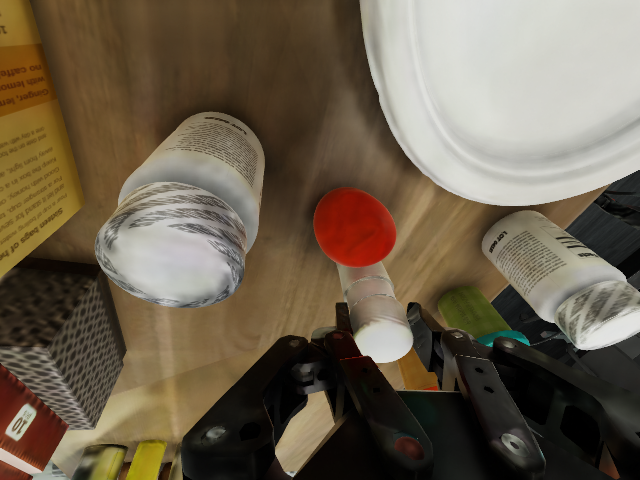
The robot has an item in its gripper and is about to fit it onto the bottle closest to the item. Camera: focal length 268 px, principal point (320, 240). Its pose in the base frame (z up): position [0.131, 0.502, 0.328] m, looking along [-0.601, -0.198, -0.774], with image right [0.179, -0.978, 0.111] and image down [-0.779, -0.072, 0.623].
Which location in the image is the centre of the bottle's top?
(374, 309)
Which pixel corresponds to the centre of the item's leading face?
(376, 316)
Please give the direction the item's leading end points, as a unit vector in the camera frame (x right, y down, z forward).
[0.01, -0.49, 0.87]
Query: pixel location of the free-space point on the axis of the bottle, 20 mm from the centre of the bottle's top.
(383, 339)
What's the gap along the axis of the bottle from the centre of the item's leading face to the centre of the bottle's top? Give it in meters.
0.006 m
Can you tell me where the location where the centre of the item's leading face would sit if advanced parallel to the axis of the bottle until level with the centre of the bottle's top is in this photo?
(373, 308)
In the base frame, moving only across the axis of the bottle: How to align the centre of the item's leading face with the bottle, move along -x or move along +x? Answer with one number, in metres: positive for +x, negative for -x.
-0.002
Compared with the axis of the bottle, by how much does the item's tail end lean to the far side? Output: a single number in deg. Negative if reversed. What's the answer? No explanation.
-11
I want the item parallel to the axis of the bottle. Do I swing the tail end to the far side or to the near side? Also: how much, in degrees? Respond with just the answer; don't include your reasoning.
far side, 11°
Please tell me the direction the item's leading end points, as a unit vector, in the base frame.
[-0.14, -0.14, -0.98]
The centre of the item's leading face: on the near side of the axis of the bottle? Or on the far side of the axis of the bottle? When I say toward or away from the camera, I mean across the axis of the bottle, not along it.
near side
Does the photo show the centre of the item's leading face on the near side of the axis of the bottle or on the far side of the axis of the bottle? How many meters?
near side, 0.002 m
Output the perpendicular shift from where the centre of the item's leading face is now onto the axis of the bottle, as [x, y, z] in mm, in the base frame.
[-1.5, -0.6, 0.0]
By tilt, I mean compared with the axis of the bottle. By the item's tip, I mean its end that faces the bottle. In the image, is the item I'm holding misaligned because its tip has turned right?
Yes
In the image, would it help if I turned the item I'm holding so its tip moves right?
No
